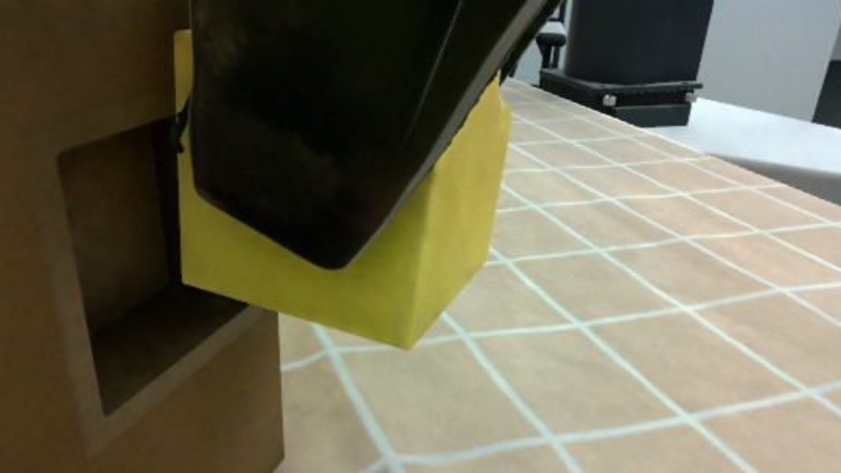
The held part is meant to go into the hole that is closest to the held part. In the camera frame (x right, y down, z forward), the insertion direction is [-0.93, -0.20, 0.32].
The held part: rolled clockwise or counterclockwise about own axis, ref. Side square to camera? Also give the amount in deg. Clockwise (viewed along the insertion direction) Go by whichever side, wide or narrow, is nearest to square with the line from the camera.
20° counterclockwise

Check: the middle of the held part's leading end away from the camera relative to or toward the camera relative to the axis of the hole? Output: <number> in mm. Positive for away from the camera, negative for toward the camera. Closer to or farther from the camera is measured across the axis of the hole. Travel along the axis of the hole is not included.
7.7

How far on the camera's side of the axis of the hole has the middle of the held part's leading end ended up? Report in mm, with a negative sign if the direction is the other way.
-7.7

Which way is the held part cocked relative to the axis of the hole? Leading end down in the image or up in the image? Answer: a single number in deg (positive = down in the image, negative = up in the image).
-4

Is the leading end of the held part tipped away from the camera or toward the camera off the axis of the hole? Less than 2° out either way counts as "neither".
neither

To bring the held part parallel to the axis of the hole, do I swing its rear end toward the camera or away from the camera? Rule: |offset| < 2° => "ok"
ok

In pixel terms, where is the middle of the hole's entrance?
[174, 246]

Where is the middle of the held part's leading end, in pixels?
[249, 141]

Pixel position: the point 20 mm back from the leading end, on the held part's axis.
[369, 170]

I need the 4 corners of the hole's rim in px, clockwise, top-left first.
[55, 154], [236, 90], [250, 304], [104, 423]

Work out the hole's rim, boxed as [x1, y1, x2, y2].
[55, 90, 250, 423]

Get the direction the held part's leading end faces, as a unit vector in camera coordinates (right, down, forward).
[-0.91, -0.27, 0.32]

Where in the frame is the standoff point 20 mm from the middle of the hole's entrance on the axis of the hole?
[297, 273]

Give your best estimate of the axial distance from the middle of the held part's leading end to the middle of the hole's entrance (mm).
4.6

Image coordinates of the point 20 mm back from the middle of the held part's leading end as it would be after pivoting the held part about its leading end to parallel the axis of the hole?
[371, 160]

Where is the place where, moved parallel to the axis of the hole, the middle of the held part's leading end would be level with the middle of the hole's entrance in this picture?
[223, 137]
